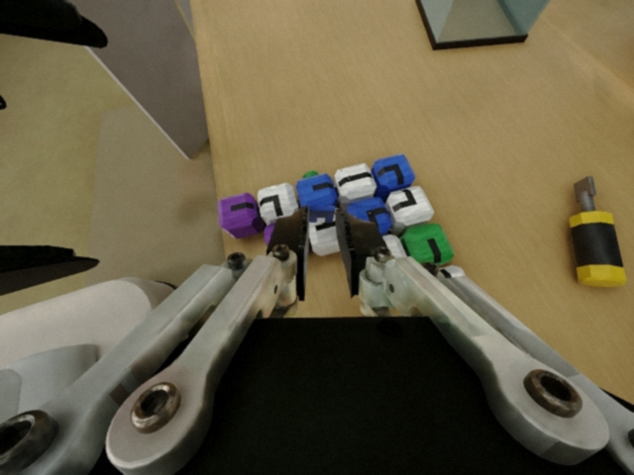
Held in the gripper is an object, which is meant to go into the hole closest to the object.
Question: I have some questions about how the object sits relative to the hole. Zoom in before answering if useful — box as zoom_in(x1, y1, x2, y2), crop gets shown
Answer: zoom_in(260, 160, 360, 260)
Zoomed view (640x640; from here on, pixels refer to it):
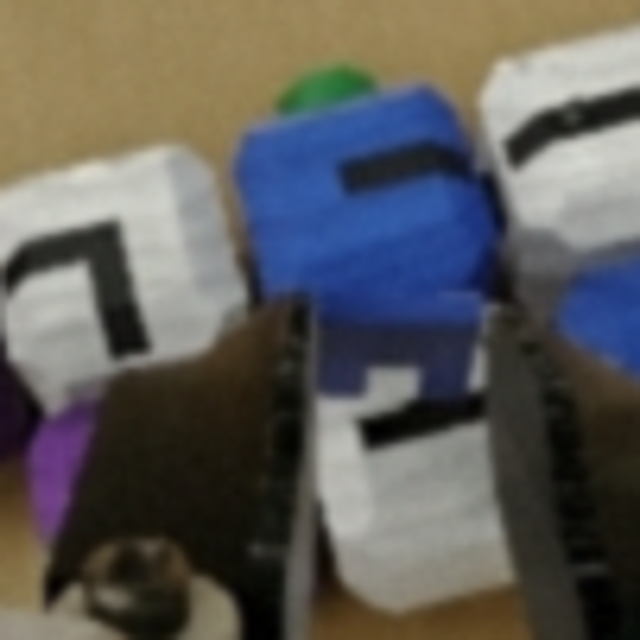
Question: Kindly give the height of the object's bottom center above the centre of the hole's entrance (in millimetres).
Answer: 5
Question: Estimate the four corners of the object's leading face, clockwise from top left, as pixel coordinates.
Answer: (321, 385), (461, 385), (461, 404), (321, 403)
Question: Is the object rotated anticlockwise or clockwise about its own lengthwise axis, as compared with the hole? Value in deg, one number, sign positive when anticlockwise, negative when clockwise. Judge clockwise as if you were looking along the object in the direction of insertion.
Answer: -14
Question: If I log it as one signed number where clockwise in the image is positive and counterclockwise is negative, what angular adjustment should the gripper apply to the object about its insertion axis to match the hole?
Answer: -14°
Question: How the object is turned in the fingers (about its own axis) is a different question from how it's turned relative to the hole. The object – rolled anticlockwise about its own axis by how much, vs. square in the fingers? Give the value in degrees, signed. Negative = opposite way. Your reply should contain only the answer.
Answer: 0
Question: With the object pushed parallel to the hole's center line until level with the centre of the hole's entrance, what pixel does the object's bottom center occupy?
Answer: (393, 413)
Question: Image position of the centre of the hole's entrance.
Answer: (434, 414)
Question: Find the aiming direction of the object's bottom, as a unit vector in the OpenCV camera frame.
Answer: [-0.01, 0.30, 0.95]
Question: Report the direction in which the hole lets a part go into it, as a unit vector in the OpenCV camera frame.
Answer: [0.05, 0.34, 0.94]
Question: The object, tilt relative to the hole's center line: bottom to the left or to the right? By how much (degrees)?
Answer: 4° left
